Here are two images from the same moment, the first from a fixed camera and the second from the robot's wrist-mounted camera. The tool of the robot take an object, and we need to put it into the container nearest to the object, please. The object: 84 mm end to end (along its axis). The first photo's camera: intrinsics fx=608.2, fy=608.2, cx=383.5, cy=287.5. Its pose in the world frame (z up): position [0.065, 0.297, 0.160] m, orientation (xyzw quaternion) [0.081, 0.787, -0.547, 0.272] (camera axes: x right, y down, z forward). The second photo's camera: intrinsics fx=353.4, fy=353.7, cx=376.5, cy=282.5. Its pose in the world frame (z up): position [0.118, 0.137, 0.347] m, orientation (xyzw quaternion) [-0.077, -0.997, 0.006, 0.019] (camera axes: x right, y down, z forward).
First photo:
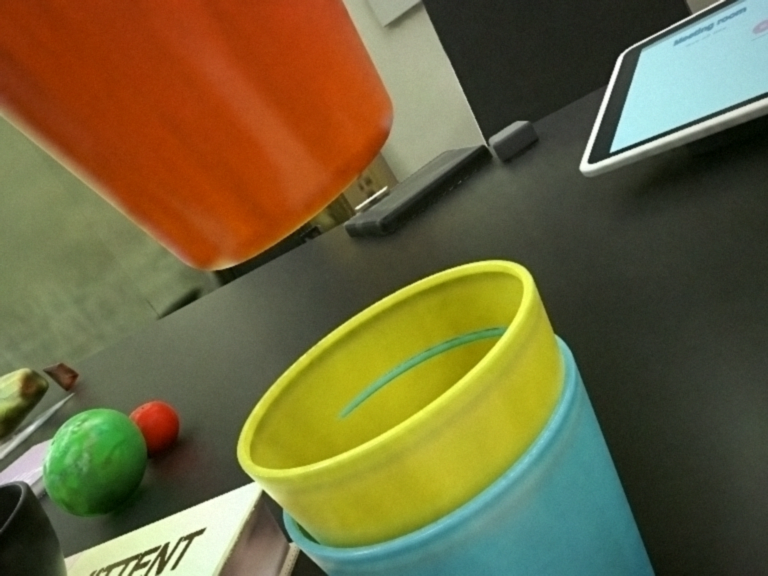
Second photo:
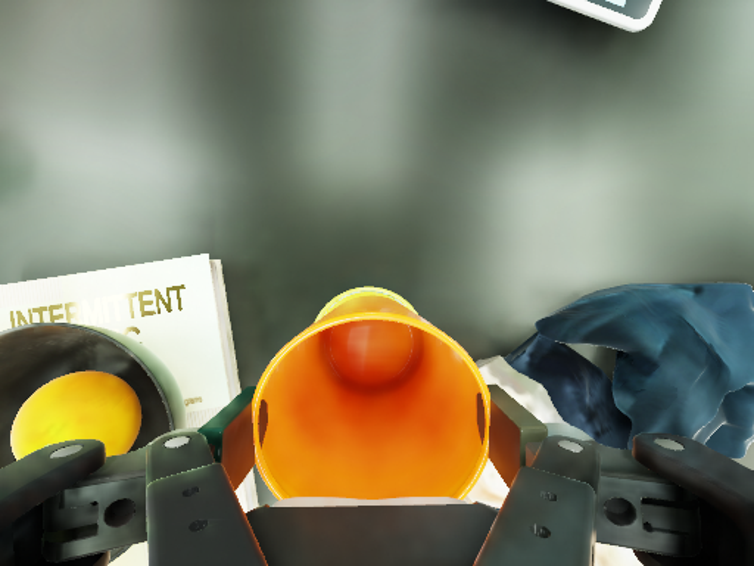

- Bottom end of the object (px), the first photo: (300, 196)
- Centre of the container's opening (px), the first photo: (378, 352)
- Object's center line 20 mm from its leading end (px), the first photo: (241, 123)
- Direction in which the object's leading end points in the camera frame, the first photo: [0.57, 0.72, 0.39]
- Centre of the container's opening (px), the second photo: (368, 345)
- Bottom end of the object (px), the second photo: (371, 344)
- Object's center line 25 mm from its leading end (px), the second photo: (371, 361)
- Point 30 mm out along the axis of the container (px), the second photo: (369, 354)
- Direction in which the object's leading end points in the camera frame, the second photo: [-0.02, -0.16, 0.99]
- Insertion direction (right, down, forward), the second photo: [-0.04, 0.01, 1.00]
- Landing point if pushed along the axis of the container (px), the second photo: (369, 334)
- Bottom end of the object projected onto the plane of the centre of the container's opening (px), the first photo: (390, 335)

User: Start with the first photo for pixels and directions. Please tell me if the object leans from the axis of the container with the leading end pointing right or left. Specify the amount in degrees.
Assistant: 6 deg right

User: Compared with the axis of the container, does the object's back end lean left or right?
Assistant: Left

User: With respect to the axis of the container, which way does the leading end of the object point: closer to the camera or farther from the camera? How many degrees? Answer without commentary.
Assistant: 8 deg farther

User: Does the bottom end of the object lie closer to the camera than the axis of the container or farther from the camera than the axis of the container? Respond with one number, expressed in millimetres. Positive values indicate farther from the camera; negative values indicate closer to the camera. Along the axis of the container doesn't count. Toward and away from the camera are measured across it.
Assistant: 5.7

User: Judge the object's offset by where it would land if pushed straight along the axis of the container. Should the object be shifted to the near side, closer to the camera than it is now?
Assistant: Yes

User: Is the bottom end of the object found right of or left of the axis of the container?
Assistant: Right

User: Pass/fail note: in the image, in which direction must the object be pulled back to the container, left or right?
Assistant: Left

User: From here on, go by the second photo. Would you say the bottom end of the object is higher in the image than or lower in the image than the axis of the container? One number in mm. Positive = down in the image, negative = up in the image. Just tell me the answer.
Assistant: -7.3
